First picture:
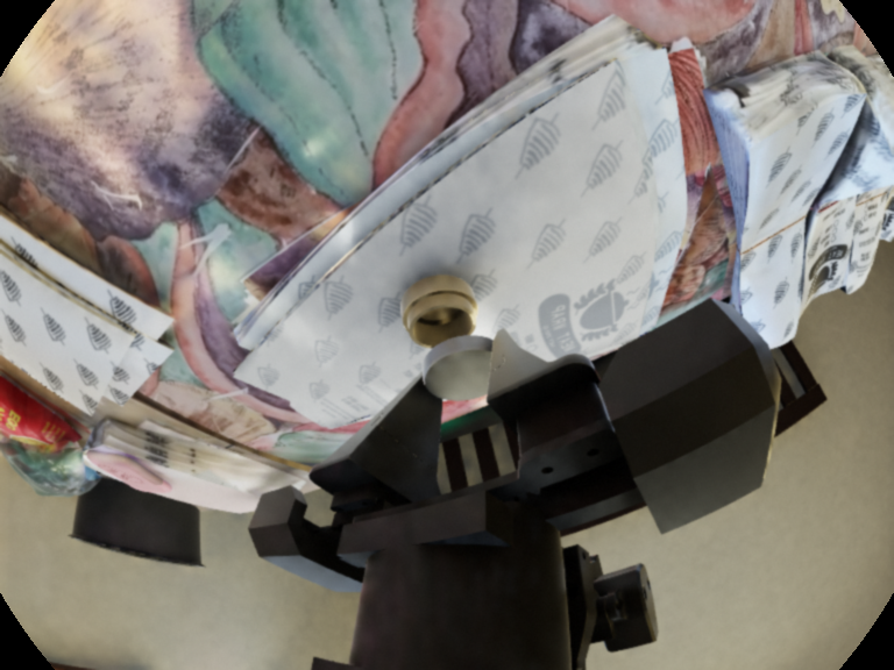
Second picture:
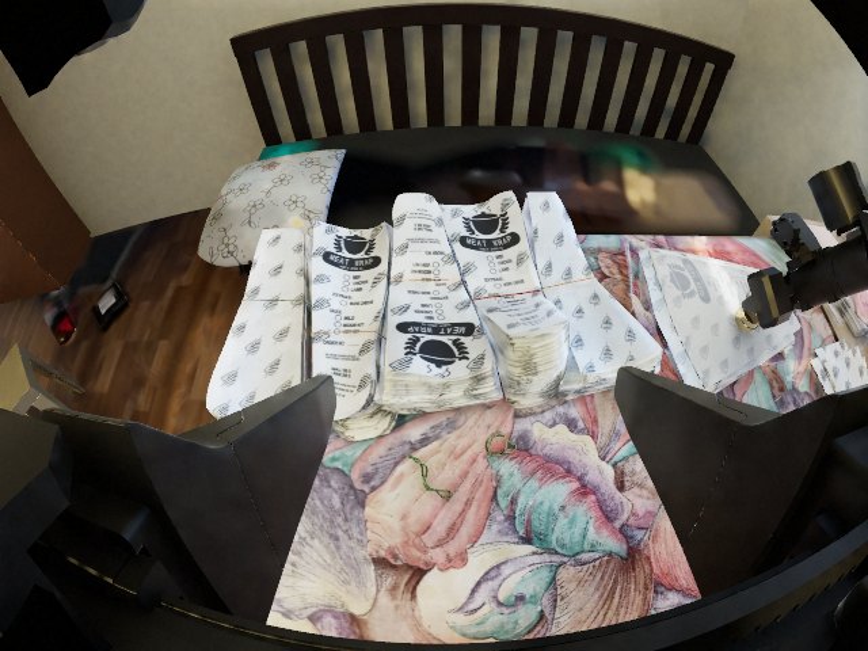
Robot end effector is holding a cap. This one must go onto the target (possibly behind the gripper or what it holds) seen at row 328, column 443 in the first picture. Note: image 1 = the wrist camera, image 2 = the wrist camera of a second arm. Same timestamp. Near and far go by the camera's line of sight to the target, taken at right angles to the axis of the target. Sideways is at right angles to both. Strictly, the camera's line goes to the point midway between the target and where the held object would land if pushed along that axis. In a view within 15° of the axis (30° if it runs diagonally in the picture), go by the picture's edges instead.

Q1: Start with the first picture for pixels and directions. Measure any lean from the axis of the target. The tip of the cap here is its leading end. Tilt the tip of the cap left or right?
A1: Left
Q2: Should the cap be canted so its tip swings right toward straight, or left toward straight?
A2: Left
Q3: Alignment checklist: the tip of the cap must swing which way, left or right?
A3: left
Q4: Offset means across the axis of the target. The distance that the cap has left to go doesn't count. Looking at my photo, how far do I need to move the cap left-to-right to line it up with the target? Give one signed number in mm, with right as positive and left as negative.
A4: -6.0 mm
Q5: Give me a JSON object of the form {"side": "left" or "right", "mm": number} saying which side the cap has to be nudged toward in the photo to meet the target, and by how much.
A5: {"side": "left", "mm": 6.0}
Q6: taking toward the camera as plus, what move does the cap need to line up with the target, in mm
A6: +3.6 mm
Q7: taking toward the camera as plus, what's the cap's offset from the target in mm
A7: -3.6 mm
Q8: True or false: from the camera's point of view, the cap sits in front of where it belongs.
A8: False
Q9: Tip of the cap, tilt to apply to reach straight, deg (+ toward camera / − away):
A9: 5.8°
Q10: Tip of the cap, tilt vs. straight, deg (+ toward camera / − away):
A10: -5.8°
